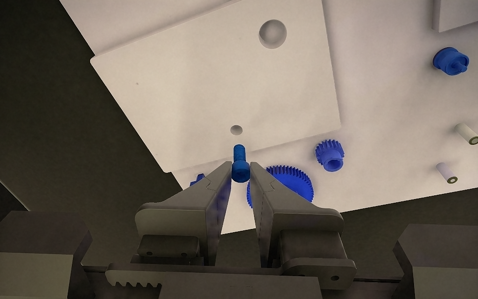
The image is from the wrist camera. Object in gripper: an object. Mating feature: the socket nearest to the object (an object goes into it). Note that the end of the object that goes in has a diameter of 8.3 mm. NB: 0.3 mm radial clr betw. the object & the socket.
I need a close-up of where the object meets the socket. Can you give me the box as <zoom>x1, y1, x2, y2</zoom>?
<zoom>190, 90, 290, 190</zoom>
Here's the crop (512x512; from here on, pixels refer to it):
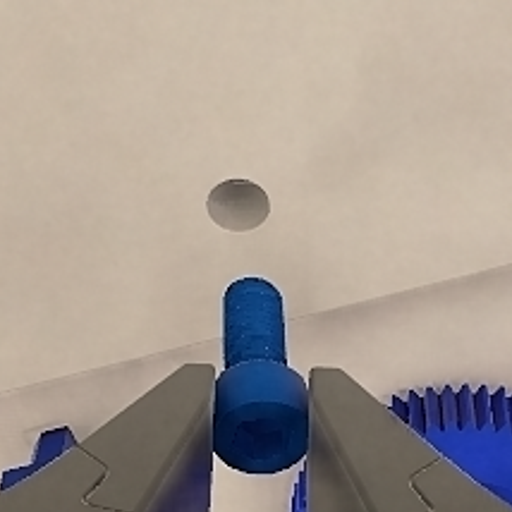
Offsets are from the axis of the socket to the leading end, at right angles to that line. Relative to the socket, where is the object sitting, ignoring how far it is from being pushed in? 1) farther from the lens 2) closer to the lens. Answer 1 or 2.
1
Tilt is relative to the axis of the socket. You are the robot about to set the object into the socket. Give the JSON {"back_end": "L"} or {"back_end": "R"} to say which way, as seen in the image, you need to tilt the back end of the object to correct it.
{"back_end": "L"}
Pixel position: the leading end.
[252, 299]
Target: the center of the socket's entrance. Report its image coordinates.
[238, 206]
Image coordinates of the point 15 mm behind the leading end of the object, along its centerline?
[256, 369]
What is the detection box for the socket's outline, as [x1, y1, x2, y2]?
[207, 180, 268, 232]
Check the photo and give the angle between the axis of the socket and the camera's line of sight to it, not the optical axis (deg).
34
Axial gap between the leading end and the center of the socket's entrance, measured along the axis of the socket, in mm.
21.2 mm
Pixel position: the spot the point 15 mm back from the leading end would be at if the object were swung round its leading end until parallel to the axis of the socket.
[248, 369]
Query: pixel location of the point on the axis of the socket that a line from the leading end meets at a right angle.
[230, 291]
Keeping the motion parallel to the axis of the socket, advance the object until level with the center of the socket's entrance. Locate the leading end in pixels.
[258, 214]
